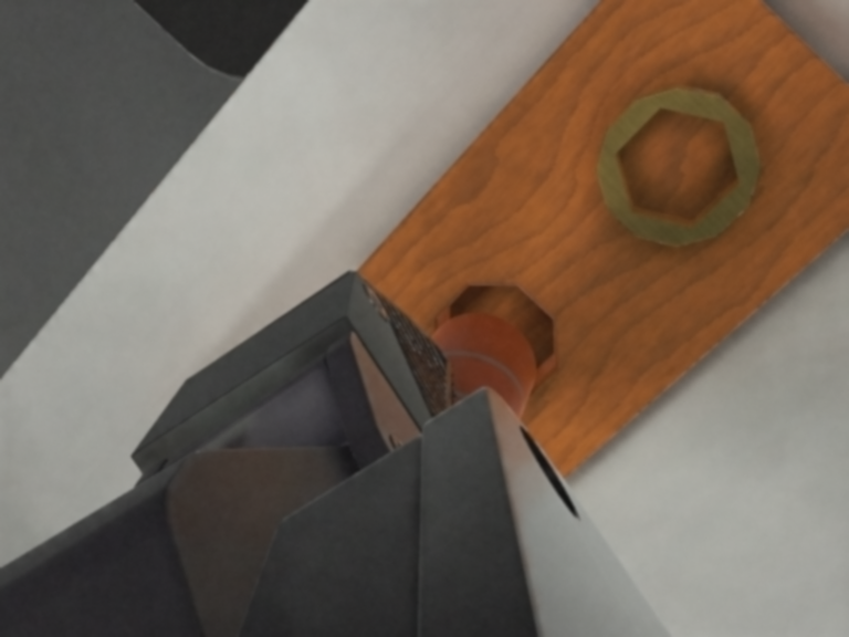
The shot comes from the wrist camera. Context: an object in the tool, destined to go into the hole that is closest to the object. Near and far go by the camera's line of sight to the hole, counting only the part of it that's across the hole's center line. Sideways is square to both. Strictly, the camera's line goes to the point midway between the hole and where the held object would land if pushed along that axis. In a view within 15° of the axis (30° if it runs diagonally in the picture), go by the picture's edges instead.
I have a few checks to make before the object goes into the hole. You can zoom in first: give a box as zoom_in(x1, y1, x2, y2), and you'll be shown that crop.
zoom_in(410, 240, 650, 480)
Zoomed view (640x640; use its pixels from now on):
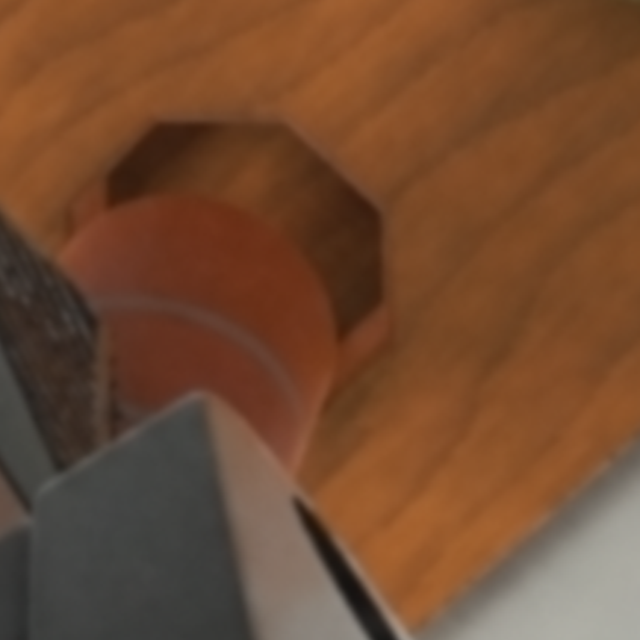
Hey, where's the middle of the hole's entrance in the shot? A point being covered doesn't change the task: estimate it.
(225, 274)
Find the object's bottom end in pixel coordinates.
(190, 329)
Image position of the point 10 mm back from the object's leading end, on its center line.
(163, 381)
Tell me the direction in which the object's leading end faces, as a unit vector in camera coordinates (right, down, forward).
[0.26, -0.36, 0.90]
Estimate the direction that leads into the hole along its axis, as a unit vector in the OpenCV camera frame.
[0.23, -0.29, 0.93]
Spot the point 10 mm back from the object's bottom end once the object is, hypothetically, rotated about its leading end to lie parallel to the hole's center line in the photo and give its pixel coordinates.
(167, 372)
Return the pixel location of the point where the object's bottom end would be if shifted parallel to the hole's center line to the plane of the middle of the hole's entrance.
(202, 307)
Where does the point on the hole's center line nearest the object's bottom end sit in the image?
(213, 296)
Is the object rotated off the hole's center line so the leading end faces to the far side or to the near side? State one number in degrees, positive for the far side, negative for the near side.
-5
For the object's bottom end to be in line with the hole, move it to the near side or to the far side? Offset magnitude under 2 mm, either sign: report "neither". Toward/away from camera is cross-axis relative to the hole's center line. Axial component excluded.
Near side
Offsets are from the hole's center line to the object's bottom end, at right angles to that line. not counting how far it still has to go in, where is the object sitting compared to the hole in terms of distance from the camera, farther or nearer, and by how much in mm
farther, 3.4 mm
